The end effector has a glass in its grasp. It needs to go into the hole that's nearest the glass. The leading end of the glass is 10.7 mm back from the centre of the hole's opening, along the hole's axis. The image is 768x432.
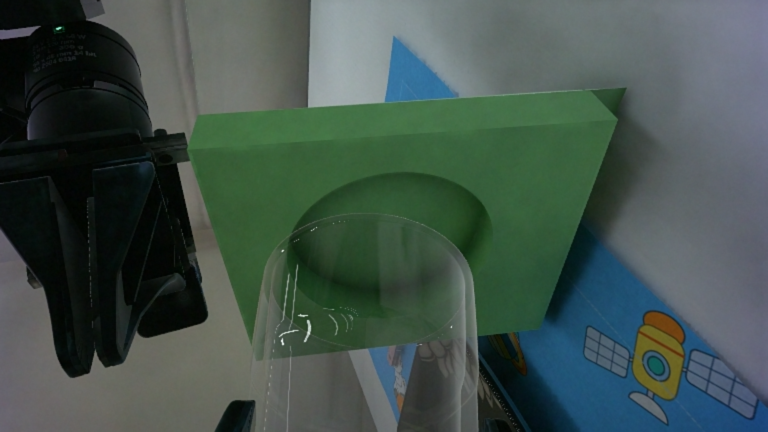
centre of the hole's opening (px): (391, 255)
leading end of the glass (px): (368, 290)
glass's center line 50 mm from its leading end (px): (362, 408)
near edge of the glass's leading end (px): (353, 211)
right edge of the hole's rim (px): (492, 238)
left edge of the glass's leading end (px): (267, 296)
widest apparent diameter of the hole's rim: 208 px
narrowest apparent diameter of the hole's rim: 142 px
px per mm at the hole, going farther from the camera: 1.6
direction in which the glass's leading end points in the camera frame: [0.01, -0.65, 0.76]
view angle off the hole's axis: 47°
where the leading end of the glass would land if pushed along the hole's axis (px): (365, 270)
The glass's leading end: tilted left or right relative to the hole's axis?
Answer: right
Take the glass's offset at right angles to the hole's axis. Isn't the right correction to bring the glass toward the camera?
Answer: Yes
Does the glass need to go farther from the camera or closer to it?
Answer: Closer to the camera, by 6.7 mm.
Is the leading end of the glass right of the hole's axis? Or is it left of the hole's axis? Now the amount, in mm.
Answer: left, 11.7 mm
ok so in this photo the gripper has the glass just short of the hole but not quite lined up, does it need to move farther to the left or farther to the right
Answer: farther to the right
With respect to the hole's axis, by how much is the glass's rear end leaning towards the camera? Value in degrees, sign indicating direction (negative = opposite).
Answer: +2
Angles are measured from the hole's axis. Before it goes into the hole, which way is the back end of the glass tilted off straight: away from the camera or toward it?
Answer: The back end is tilted 2° toward the camera.
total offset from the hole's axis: 13.5 mm
